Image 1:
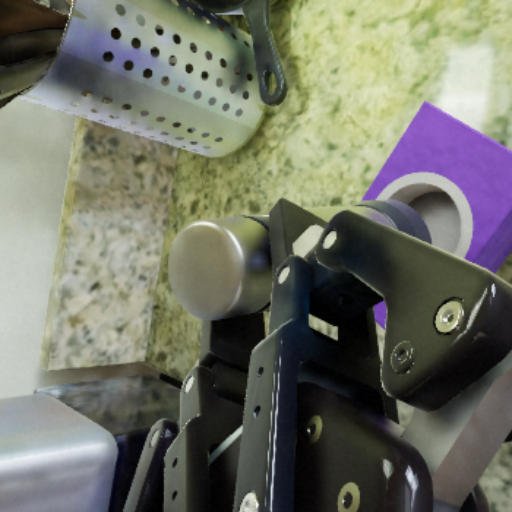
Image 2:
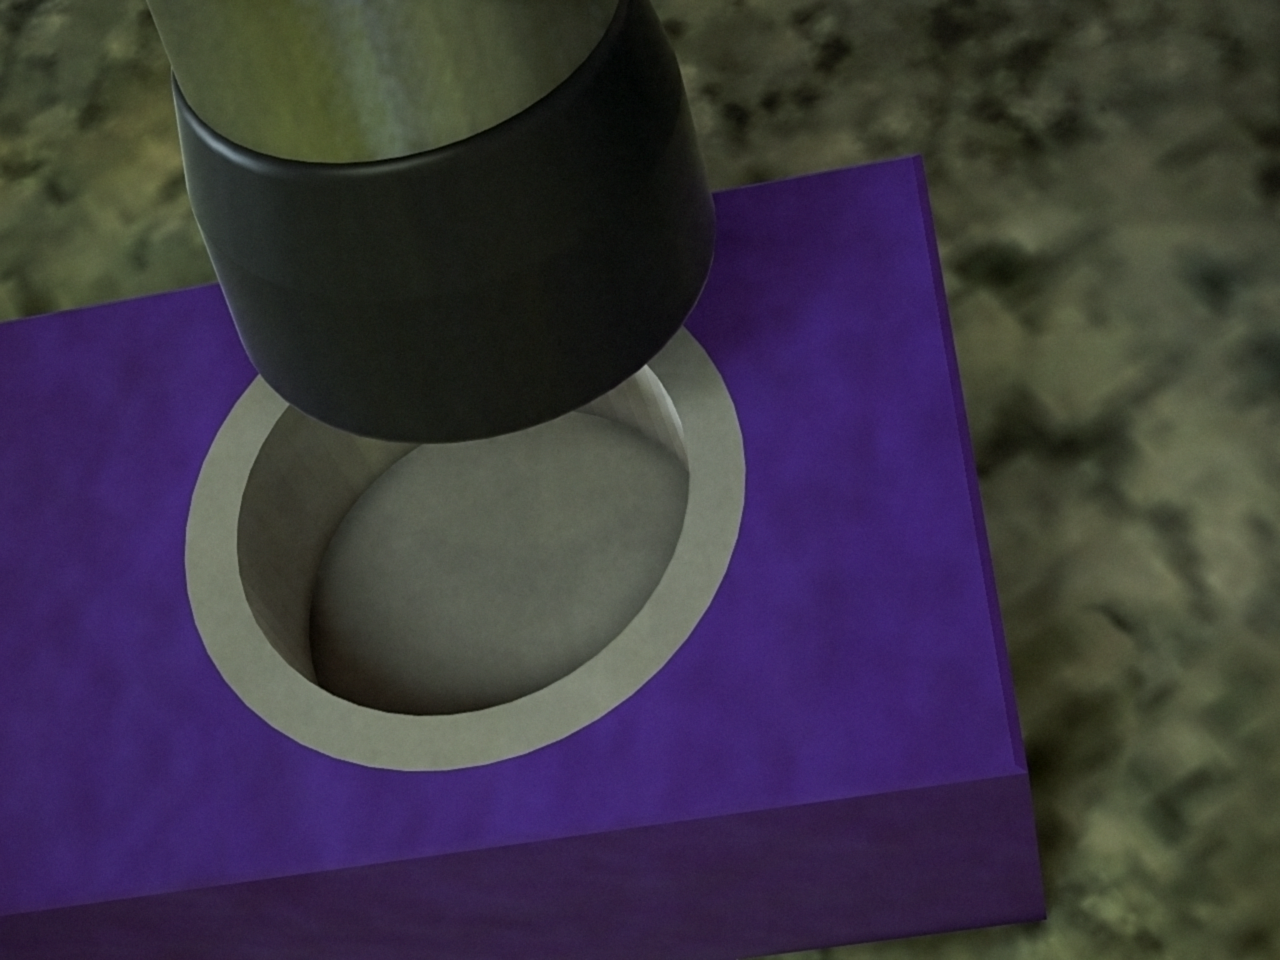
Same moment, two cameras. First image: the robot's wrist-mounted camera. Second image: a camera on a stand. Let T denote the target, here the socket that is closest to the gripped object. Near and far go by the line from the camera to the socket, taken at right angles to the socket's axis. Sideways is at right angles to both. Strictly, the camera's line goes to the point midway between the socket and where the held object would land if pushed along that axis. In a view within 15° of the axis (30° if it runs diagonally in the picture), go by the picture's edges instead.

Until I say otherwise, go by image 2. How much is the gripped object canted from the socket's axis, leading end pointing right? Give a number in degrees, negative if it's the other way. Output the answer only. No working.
-6.3

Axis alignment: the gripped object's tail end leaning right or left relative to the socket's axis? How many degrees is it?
6.3° right

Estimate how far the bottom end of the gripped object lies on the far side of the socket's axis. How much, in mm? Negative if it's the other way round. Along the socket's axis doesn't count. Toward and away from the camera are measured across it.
2.9

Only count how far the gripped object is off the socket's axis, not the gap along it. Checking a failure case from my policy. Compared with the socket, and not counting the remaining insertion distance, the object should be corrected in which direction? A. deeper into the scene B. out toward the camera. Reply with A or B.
B

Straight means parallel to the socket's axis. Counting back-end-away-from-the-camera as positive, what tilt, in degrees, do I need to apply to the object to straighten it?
-7.9 degrees

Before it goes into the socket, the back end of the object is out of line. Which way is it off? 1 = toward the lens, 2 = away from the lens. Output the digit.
2

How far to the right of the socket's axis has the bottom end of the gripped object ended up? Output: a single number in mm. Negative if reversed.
13.9

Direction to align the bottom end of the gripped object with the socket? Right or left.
Left
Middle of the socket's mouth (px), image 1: [415, 229]
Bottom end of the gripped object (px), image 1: [386, 247]
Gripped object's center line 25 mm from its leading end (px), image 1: [367, 250]
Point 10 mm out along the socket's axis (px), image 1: [408, 227]
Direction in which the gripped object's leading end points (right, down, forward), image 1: [0.50, -0.05, 0.86]
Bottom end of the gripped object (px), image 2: [477, 266]
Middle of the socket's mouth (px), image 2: [459, 498]
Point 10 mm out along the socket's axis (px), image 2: [434, 457]
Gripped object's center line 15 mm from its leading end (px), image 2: [444, 160]
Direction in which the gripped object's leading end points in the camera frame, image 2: [0.16, 0.63, 0.76]
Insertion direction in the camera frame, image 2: [0.20, 0.49, 0.85]
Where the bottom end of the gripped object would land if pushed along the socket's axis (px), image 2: [553, 427]
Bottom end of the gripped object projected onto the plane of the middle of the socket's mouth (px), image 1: [414, 253]
